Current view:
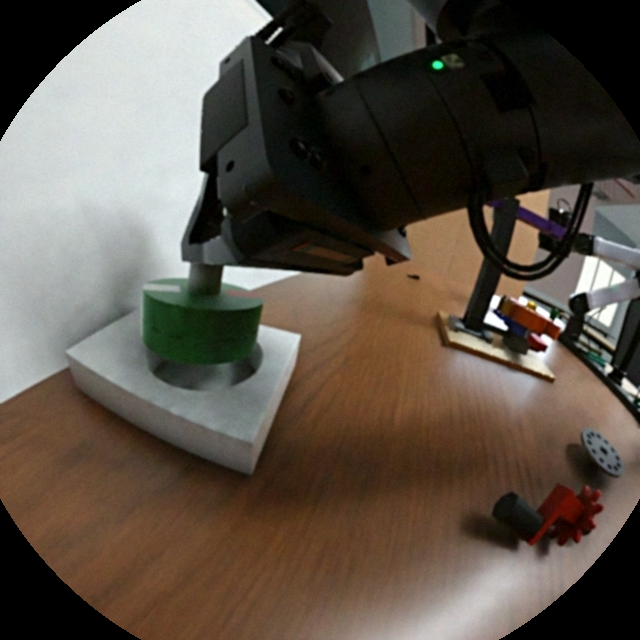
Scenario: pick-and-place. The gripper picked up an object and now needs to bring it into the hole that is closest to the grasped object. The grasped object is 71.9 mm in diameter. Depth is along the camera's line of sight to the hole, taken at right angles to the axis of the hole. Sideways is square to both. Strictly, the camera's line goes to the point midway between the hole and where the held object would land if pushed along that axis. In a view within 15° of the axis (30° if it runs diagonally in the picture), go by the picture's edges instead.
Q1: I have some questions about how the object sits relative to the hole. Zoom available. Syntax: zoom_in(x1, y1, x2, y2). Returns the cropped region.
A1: zoom_in(50, 140, 340, 430)
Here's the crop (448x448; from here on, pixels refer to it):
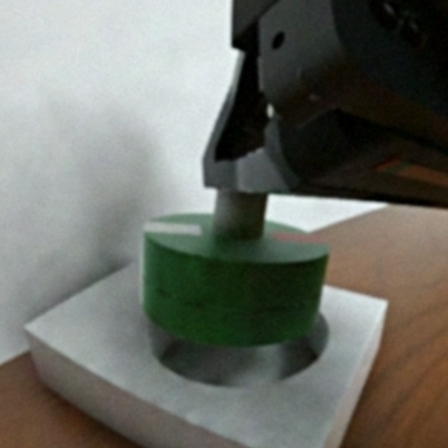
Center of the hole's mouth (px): (237, 324)
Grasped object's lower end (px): (230, 302)
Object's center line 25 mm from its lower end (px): (236, 240)
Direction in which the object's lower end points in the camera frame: [-0.23, 0.94, 0.26]
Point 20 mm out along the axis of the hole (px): (237, 278)
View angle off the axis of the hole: 57.7°
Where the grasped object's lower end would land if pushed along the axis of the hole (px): (230, 320)
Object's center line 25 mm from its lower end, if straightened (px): (230, 242)
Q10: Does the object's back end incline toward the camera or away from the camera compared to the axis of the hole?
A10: Away
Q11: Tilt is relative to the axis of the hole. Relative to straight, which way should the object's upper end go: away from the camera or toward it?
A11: Its upper end should go toward the camera.
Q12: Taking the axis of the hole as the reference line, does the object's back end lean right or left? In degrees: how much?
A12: Right, 4.6°
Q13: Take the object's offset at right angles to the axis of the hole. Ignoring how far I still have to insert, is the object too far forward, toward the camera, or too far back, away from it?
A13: It's too far back.
